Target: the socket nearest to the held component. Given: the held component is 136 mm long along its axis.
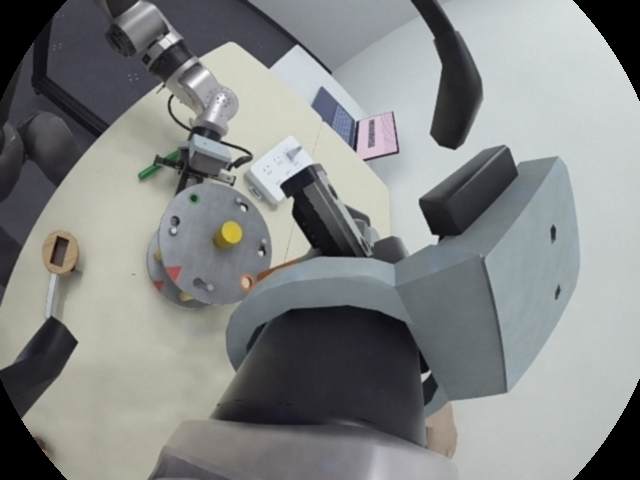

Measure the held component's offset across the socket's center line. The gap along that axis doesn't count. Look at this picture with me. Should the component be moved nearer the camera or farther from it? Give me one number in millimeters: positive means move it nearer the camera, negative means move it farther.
+4.4 mm
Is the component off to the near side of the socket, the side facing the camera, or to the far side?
far
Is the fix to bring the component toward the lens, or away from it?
Toward the lens, 4.4 mm.
